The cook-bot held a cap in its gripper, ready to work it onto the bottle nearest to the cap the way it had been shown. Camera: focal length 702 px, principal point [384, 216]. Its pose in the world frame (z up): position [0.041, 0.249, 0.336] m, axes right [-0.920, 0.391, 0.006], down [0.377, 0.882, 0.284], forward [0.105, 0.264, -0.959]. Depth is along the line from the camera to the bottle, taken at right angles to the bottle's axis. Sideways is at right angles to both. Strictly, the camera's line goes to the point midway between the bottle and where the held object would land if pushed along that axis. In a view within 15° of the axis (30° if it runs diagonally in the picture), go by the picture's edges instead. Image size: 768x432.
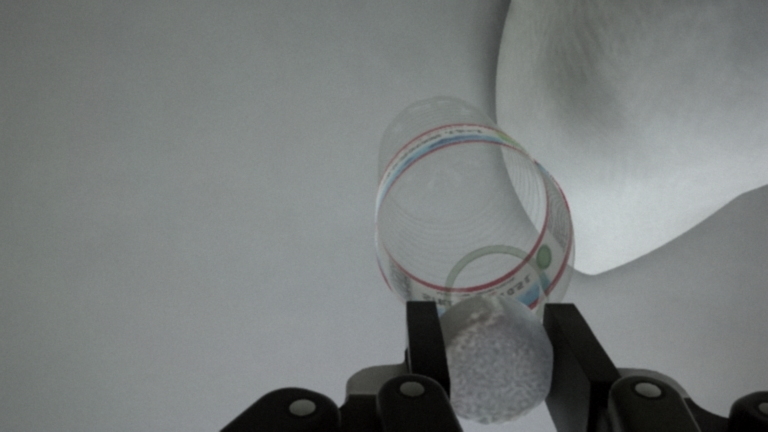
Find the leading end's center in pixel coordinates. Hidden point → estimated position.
[486, 349]
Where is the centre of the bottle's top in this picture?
[503, 312]
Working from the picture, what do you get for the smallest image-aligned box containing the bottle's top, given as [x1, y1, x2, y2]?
[458, 270, 548, 353]
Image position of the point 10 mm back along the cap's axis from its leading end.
[493, 369]
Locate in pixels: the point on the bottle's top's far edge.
[516, 351]
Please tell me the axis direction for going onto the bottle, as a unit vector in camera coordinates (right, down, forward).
[-0.01, -0.28, 0.96]
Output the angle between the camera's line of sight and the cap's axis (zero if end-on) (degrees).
28°
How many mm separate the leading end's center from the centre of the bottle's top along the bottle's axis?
10.3 mm
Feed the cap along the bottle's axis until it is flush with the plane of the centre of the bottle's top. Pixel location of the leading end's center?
[480, 330]
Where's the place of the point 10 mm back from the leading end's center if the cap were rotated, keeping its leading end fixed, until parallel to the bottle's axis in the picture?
[493, 370]
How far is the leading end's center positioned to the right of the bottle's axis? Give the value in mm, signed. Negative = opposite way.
-6.8
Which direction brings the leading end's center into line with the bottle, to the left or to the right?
Right
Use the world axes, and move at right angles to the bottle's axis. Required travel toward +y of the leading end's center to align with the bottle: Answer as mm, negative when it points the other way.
-2.2
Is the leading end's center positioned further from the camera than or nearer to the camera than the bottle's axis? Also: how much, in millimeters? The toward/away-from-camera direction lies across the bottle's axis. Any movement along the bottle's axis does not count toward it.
Further, 2.5 mm
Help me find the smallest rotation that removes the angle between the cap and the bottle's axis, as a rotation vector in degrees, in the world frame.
[-1, 1, 0]
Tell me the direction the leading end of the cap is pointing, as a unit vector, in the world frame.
[0.01, 0.01, -1.00]
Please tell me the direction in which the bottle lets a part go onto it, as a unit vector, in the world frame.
[0.00, 0.00, -1.00]
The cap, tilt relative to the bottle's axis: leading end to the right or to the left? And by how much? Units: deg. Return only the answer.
Left, 1°
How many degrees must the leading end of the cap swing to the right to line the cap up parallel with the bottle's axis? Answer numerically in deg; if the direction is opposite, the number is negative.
1
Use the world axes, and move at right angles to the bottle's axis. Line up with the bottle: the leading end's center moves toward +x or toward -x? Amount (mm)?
-x, 6.9 mm
